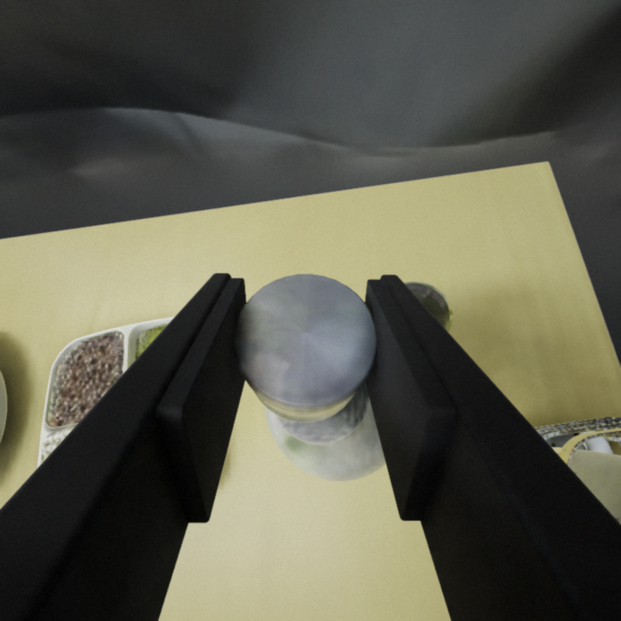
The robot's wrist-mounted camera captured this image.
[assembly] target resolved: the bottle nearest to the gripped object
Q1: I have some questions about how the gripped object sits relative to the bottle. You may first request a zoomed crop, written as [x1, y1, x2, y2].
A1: [210, 260, 470, 520]
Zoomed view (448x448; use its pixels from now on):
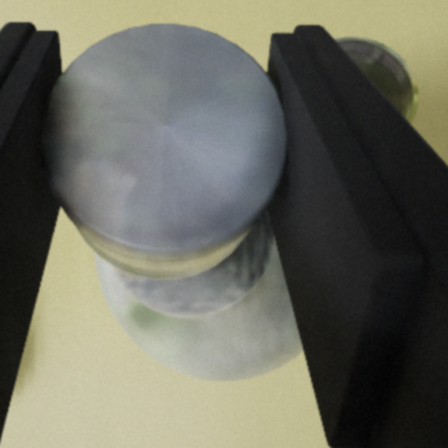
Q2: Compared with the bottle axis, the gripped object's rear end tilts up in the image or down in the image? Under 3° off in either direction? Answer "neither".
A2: up
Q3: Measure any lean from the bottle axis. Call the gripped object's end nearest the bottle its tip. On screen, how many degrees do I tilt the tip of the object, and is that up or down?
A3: 7.2°, up
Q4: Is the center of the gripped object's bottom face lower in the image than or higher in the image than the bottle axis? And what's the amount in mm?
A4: higher, 6.2 mm
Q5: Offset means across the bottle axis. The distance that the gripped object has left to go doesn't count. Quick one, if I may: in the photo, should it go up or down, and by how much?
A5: Down, 6.2 mm
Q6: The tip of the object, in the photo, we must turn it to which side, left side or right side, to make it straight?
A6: right
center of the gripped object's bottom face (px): [163, 179]
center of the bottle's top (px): [186, 224]
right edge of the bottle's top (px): [274, 223]
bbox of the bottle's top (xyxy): [102, 140, 273, 318]
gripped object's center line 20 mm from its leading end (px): [165, 132]
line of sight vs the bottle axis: 8.7°
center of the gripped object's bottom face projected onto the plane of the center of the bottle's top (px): [170, 185]
